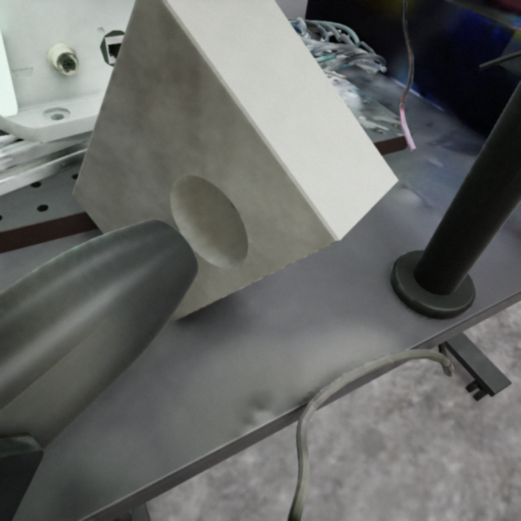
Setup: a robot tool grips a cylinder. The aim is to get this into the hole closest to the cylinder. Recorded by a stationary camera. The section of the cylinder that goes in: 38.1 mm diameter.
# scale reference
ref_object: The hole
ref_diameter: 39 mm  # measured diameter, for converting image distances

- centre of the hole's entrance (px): (207, 224)
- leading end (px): (173, 247)
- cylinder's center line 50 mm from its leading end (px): (44, 351)
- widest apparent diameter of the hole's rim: 107 px
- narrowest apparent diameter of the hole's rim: 59 px
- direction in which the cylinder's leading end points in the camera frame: [0.59, -0.59, 0.55]
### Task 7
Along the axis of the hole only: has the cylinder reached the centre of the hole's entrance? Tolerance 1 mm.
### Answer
no
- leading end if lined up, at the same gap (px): (174, 247)
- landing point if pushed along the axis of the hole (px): (206, 224)
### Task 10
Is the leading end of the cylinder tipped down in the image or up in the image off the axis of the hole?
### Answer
up
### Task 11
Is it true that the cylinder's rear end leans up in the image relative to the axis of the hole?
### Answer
no
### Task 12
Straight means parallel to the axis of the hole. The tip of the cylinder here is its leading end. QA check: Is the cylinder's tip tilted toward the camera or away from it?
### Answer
The tip is tilted 2° toward the camera.
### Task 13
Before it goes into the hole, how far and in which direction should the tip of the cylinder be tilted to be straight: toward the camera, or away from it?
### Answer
2° away from the camera
